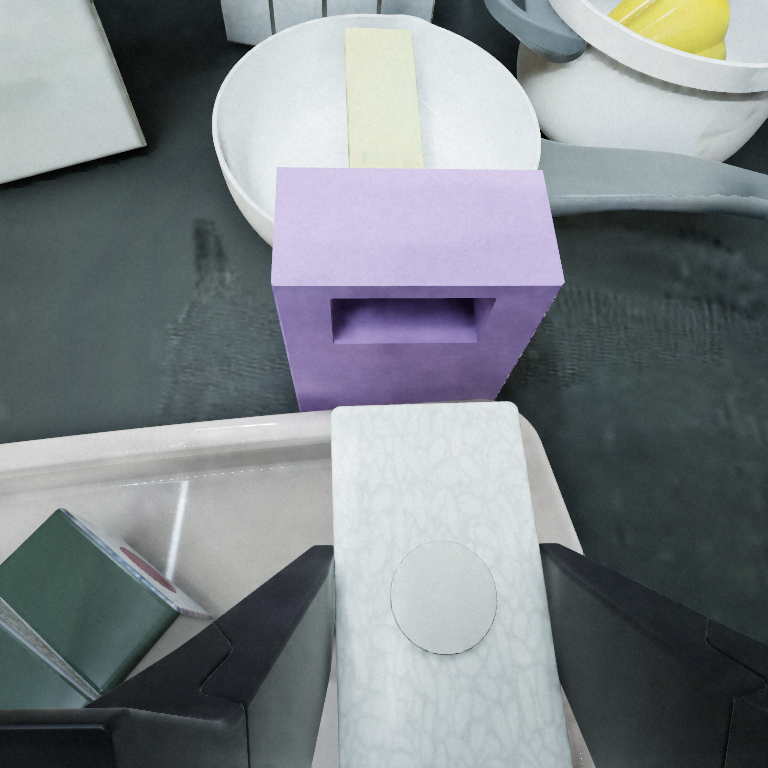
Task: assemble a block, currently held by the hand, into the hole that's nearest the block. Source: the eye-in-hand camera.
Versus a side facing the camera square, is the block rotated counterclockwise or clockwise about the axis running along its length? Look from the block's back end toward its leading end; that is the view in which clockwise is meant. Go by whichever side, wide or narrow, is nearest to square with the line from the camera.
Clockwise
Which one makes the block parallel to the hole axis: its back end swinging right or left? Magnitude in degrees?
1° left
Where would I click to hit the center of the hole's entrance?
(409, 322)
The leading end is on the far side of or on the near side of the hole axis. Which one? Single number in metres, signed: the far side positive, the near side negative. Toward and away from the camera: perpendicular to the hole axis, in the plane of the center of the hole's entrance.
-0.0064
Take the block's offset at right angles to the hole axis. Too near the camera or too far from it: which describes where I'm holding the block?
Too near the camera.
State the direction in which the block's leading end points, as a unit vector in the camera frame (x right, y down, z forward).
[-0.05, -0.92, 0.40]
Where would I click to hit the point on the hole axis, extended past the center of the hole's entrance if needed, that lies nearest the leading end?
(416, 430)
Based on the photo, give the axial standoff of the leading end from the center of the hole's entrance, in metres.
0.0274
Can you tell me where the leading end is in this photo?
(418, 420)
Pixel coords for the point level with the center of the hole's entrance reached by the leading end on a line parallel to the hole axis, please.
(411, 308)
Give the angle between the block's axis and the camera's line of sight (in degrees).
70
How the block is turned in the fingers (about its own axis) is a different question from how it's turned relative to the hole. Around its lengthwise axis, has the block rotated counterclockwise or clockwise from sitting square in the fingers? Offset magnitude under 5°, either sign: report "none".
none
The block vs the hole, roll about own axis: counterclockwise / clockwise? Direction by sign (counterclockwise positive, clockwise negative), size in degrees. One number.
-1
